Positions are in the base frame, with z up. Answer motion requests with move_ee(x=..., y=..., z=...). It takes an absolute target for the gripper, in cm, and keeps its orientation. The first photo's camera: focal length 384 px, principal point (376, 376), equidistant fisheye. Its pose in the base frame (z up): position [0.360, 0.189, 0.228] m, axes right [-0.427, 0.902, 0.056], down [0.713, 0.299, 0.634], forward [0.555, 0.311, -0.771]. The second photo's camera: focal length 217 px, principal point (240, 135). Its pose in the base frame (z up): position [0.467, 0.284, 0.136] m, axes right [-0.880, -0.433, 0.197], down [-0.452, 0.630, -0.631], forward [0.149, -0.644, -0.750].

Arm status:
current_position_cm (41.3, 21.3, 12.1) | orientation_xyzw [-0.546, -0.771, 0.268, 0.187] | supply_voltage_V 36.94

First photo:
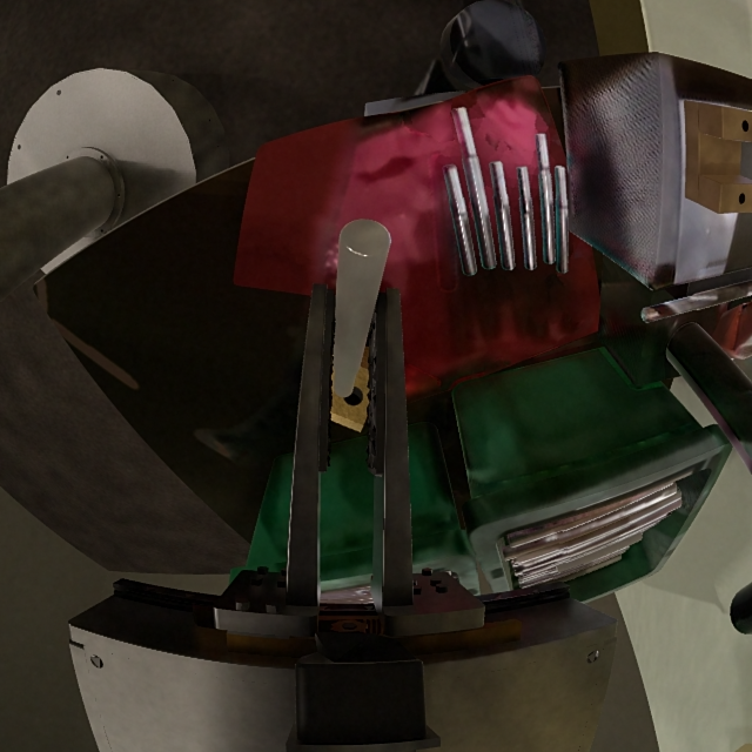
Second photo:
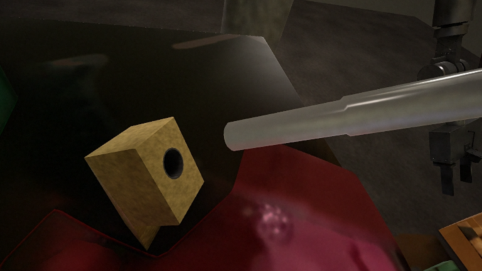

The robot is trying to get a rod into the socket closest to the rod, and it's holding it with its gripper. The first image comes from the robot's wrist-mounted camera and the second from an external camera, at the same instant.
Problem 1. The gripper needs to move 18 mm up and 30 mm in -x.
move_ee(x=38.3, y=21.3, z=13.9)
